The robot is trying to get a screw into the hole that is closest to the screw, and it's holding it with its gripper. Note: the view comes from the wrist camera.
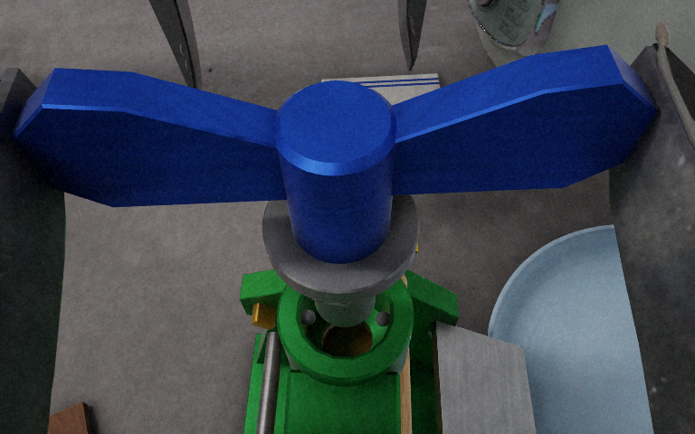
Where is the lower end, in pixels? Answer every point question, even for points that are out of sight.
(345, 301)
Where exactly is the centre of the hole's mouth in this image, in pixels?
(344, 311)
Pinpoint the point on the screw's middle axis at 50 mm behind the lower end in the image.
(335, 133)
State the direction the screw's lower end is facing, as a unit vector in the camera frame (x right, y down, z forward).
[0.02, 0.54, 0.84]
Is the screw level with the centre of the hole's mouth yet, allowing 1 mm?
no
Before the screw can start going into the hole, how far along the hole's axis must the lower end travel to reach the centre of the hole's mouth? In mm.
9.7 mm
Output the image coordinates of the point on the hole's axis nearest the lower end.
(343, 292)
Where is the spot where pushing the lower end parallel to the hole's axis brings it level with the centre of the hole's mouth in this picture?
(346, 319)
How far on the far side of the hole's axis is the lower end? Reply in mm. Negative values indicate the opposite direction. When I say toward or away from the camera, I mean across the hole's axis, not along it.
-2.0
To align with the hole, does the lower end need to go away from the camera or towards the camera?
away
